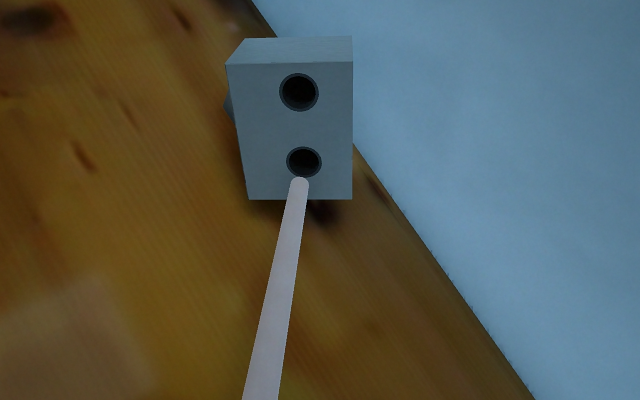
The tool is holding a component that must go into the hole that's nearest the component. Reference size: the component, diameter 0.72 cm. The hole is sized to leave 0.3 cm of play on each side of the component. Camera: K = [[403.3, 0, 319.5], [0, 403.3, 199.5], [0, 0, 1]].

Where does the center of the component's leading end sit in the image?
(299, 184)
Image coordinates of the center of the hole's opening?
(303, 162)
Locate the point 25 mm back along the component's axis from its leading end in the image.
(293, 220)
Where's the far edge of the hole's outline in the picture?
(301, 175)
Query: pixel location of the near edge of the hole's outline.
(306, 149)
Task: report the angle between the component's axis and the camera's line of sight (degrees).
30
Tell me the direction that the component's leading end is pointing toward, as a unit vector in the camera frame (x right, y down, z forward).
[0.05, -0.53, 0.85]
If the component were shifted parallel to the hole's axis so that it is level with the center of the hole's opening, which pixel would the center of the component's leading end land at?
(304, 158)
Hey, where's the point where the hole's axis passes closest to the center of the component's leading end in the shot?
(299, 188)
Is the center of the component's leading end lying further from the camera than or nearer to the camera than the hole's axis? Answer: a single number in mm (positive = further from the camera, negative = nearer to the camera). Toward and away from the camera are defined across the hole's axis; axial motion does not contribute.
-2.1
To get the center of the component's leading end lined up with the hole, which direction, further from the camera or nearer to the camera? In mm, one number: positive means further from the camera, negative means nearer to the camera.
2.1
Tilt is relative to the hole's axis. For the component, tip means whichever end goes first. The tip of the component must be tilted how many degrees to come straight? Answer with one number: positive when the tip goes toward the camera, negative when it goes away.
+4°
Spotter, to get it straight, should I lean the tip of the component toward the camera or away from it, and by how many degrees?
Toward the camera, 4°
